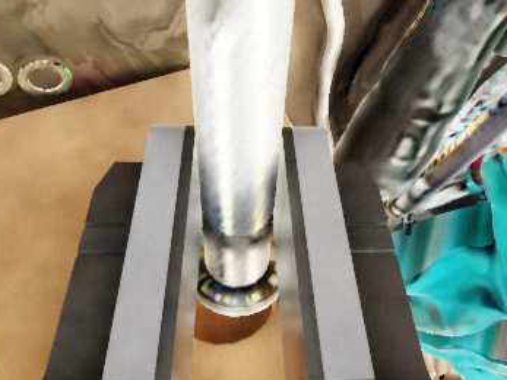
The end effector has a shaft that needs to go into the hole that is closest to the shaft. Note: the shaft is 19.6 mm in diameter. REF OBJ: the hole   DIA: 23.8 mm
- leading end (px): [236, 270]
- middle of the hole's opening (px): [222, 285]
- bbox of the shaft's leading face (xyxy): [187, 228, 285, 318]
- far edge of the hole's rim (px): [220, 233]
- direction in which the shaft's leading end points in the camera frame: [-0.04, 0.70, 0.71]

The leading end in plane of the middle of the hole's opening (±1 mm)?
no
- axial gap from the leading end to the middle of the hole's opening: 10 mm
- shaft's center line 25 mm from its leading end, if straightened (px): [236, 209]

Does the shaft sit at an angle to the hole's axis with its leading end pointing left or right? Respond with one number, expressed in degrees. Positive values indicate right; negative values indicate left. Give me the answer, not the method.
-0.9

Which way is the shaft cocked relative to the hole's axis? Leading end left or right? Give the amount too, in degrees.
0.9 degrees left

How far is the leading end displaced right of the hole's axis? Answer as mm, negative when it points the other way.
3

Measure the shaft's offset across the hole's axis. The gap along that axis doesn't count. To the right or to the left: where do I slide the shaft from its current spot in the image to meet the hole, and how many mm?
To the left, 3 mm

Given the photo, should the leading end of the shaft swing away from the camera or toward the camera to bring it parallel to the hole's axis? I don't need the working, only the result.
away

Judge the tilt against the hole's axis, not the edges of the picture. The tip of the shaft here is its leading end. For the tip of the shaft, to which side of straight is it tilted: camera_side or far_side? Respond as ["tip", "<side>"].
["tip", "camera_side"]
